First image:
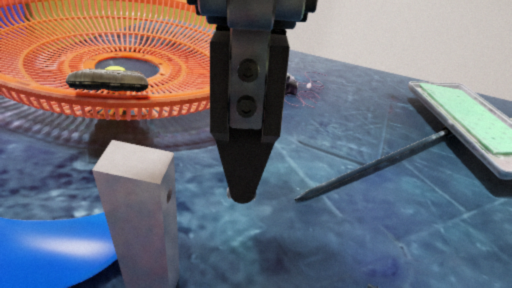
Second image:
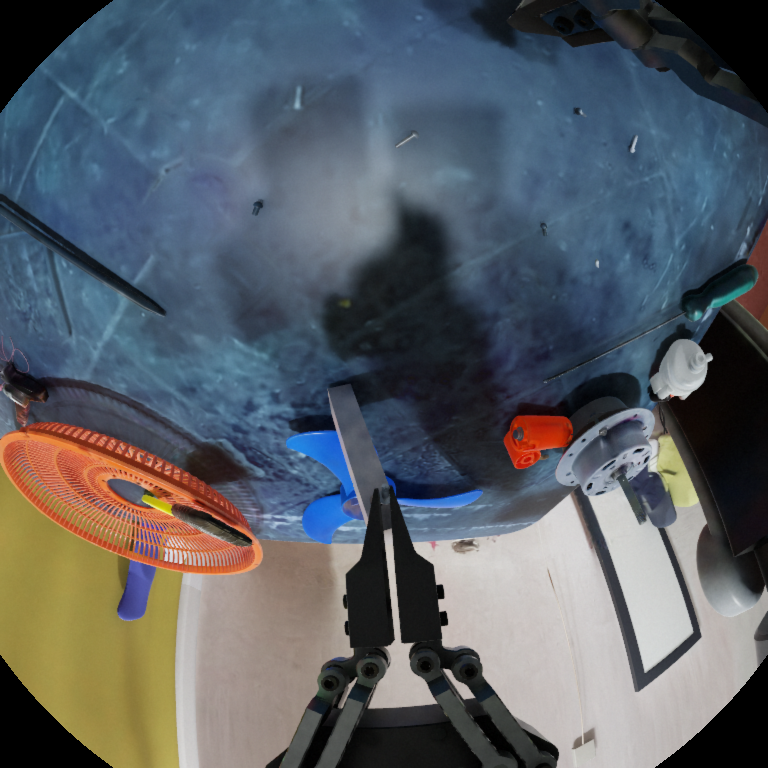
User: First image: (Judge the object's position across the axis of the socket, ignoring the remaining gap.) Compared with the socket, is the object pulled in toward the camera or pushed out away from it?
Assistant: Pulled in

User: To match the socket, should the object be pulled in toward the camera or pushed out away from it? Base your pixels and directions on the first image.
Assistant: Pushed out

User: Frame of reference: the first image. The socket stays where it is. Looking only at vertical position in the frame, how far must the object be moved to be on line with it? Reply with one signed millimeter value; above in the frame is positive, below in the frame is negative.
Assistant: -6 mm
